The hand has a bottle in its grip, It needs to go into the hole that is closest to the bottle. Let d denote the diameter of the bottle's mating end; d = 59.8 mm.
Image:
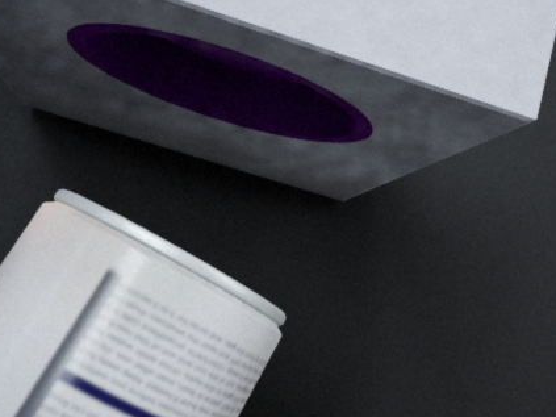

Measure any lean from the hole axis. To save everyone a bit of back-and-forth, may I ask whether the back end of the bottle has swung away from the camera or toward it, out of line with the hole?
Toward

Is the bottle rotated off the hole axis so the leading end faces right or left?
right

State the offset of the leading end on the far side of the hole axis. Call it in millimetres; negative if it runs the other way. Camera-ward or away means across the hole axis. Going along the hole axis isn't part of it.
6.3

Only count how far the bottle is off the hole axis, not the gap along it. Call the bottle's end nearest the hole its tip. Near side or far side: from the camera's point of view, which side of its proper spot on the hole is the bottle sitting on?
Far side

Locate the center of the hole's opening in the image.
[223, 90]

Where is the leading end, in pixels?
[175, 253]

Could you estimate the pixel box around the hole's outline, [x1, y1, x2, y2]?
[85, 31, 355, 137]

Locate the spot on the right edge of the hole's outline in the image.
[352, 132]

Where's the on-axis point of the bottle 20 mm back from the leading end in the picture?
[125, 335]

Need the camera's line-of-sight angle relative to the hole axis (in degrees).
77

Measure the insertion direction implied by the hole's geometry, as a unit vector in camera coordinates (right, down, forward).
[0.26, -0.93, 0.26]

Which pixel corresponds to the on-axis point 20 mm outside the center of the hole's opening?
[195, 173]

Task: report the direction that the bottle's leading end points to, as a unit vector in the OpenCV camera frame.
[0.46, -0.83, 0.32]

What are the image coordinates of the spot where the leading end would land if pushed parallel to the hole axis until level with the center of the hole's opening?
[226, 98]
